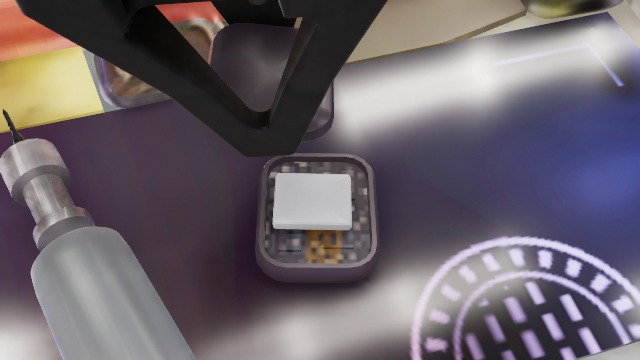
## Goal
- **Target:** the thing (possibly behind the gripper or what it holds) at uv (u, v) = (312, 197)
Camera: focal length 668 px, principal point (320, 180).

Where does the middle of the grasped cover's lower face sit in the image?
(270, 82)
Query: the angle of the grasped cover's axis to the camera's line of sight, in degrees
45
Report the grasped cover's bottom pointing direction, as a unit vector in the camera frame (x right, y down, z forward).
[-0.13, 0.59, 0.80]
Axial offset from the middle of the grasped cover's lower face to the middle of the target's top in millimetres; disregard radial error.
34 mm
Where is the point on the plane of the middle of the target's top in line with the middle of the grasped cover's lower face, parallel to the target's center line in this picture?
(274, 157)
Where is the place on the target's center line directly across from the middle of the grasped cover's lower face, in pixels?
(314, 125)
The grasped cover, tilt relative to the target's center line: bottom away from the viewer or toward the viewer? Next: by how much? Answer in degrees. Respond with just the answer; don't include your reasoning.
0°
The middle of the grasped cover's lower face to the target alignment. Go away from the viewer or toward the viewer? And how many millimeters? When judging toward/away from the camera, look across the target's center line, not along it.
16 mm toward
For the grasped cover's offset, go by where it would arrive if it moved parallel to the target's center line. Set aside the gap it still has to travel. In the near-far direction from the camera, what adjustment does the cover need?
Move it nearer the camera.
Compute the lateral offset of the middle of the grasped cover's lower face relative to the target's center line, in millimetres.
20
